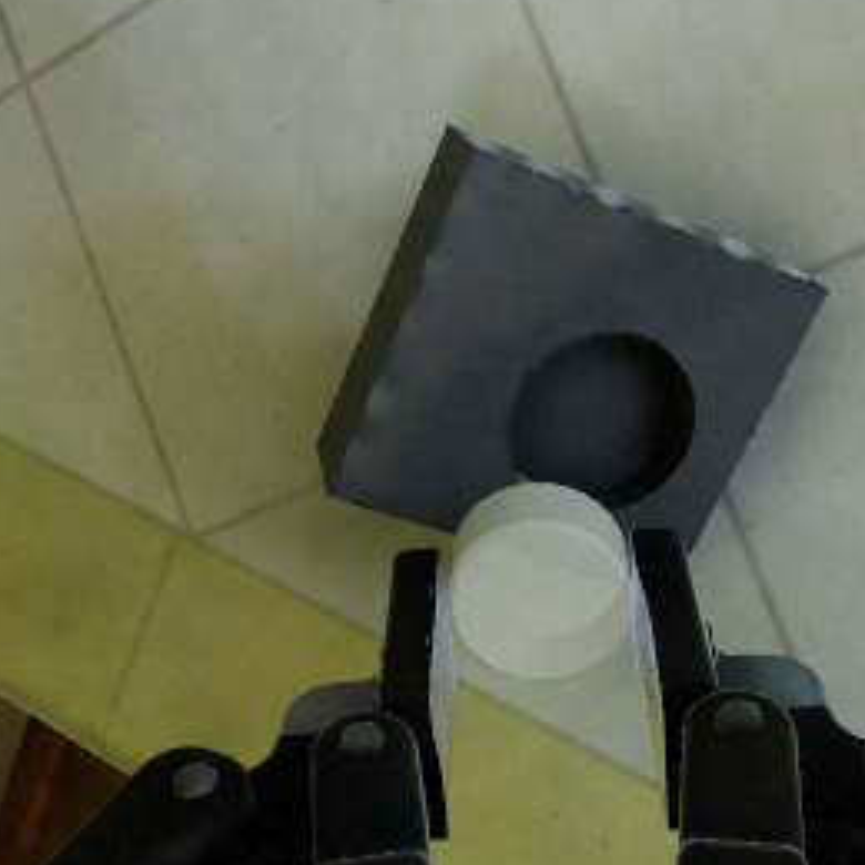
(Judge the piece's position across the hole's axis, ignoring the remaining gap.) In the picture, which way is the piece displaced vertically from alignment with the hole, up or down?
Down
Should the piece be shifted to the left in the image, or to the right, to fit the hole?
It should be shifted to the right.
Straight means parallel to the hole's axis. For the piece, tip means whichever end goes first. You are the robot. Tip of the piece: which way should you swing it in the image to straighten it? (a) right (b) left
b
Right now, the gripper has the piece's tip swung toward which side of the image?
Right
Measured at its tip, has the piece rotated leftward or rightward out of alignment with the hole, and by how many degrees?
Rightward, 13°
